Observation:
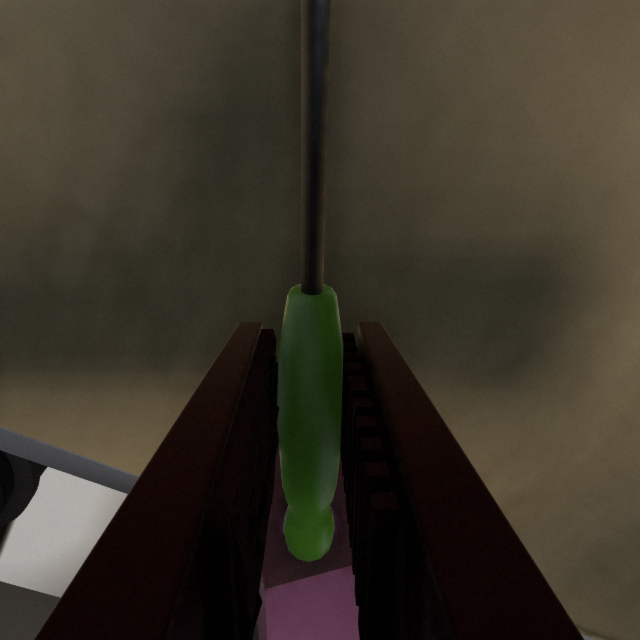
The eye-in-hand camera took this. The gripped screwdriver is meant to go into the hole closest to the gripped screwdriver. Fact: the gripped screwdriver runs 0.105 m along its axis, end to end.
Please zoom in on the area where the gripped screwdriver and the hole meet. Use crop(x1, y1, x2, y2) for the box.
crop(200, 400, 440, 640)
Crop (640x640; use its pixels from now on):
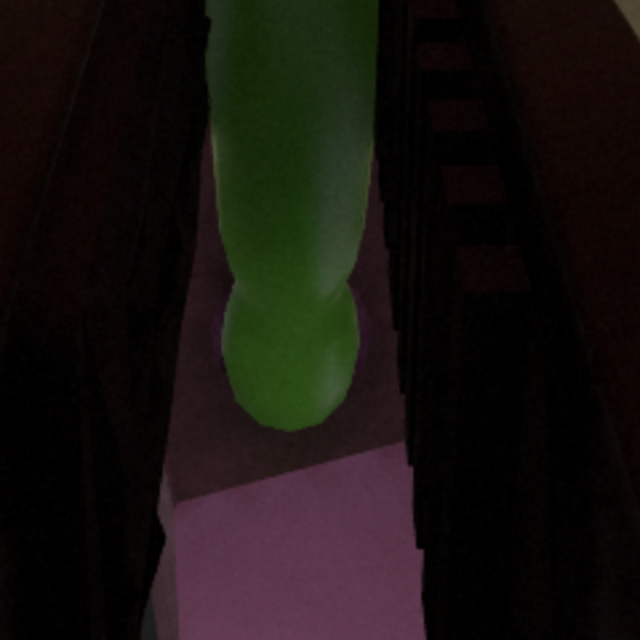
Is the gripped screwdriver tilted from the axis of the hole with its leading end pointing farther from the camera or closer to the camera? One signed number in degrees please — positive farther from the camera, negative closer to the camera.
0
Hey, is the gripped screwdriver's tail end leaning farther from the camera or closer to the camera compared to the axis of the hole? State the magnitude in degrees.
0°
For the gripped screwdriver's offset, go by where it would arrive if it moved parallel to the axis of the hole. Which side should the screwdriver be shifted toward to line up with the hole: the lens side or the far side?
the far side
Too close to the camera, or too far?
Too close.
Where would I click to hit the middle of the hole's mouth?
(291, 329)
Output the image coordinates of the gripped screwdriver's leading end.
(290, 379)
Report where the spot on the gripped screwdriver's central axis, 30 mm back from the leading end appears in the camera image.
(294, 78)
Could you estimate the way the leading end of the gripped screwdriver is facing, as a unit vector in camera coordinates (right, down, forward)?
[-0.02, 0.88, 0.48]
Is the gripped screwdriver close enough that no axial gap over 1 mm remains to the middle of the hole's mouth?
Yes
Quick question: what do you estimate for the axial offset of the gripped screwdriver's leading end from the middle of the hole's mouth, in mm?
0.3 mm
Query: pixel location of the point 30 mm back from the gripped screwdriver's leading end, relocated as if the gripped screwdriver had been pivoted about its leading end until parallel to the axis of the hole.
(301, 81)
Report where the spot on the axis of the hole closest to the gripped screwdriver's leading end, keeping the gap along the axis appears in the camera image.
(291, 326)
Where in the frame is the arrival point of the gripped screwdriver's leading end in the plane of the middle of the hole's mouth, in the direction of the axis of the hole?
(289, 382)
